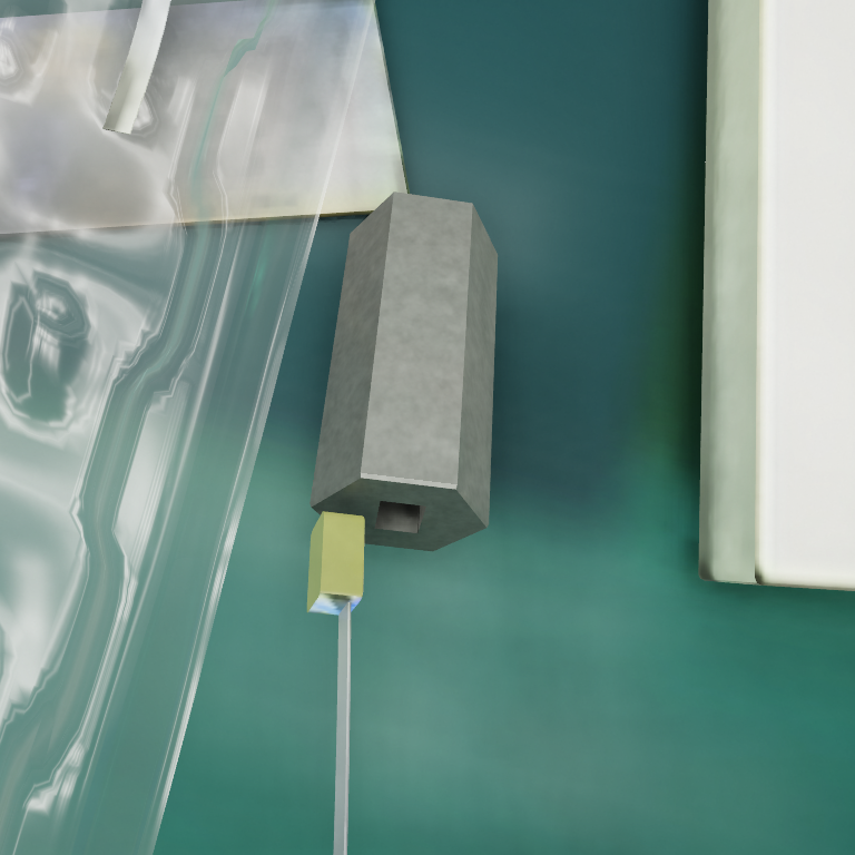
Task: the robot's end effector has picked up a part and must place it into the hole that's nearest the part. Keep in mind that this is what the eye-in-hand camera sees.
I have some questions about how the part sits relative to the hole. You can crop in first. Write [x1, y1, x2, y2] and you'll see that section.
[130, 400, 530, 800]
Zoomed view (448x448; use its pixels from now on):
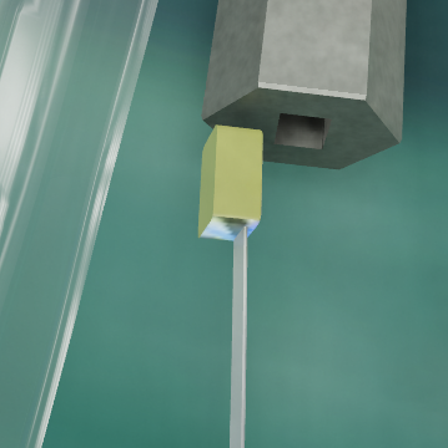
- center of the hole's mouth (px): (302, 131)
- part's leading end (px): (232, 138)
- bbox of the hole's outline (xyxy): [273, 113, 331, 149]
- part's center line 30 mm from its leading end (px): (222, 401)
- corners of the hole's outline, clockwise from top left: (280, 113), (331, 119), (322, 149), (273, 143)
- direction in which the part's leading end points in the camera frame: [-0.01, -0.87, 0.49]
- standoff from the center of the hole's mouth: 3.3 mm
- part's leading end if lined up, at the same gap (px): (299, 156)
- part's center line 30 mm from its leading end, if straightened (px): (198, 400)
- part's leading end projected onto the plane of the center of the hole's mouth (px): (235, 113)

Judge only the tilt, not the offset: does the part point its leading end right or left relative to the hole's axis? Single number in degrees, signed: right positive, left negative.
-5

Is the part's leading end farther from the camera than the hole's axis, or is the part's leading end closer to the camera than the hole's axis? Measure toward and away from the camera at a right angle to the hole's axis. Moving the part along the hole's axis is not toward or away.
closer

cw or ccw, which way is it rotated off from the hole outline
cw

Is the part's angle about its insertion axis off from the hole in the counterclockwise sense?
No.
